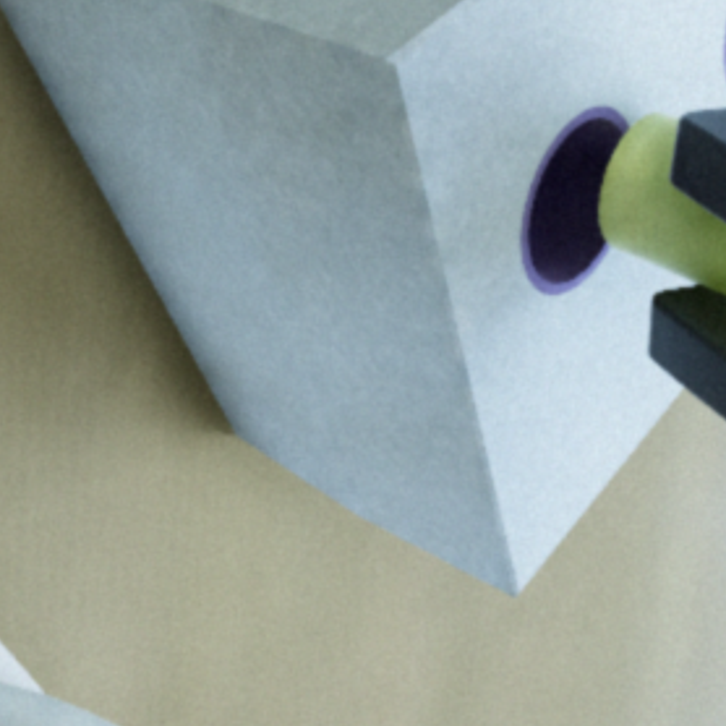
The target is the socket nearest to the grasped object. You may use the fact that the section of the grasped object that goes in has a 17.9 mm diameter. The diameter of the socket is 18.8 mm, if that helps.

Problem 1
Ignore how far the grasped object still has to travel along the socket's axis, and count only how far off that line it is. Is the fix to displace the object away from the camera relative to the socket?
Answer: No

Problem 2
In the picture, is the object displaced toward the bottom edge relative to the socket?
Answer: No

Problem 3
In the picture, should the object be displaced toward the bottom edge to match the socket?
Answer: Yes

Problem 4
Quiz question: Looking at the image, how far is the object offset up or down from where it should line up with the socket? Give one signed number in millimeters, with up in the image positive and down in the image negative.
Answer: +4 mm
